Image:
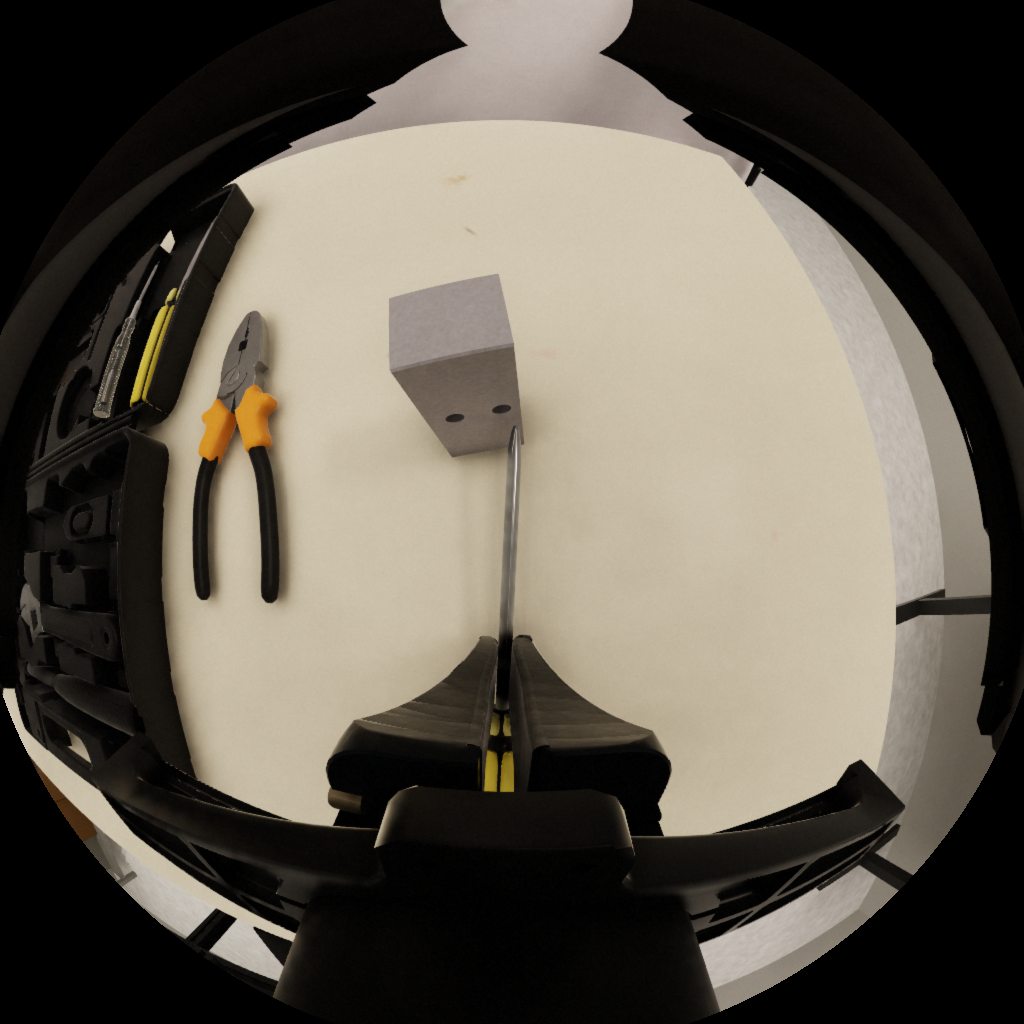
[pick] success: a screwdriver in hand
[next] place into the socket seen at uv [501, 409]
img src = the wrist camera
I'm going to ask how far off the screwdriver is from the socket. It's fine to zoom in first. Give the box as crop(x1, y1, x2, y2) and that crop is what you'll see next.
crop(430, 360, 590, 520)
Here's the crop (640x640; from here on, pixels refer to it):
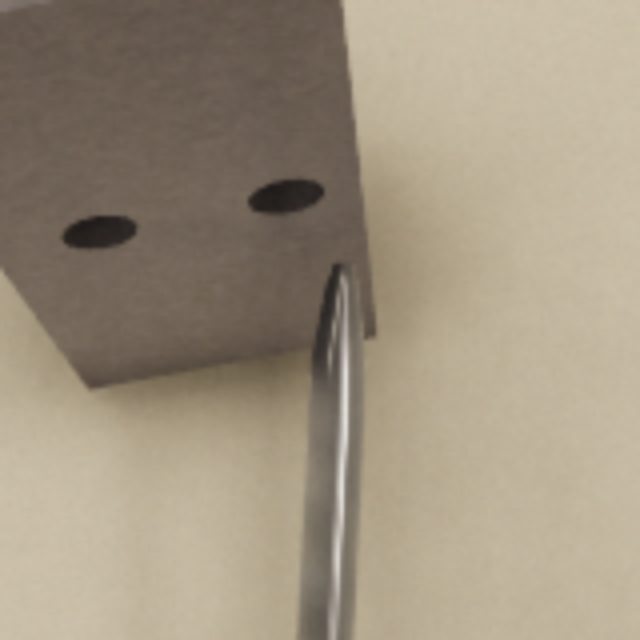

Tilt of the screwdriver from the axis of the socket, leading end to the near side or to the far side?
near side

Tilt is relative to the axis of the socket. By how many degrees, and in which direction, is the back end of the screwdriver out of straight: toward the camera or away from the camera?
5°, away from the camera
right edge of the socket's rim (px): (324, 190)

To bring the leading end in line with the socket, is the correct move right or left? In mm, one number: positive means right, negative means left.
-3.5

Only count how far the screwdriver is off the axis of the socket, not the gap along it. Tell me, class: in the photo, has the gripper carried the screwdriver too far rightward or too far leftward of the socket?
It has carried it too far rightward.
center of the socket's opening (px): (286, 197)
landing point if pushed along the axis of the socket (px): (338, 238)

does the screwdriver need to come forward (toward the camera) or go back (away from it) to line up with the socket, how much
forward, 9.4 mm

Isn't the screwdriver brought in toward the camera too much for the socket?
No
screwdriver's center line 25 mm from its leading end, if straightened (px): (396, 561)
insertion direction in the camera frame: [-0.16, -0.97, 0.17]
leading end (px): (343, 265)
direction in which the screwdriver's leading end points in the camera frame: [0.05, -1.00, 0.07]

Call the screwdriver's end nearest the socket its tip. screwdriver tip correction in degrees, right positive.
-12
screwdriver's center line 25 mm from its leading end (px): (328, 570)
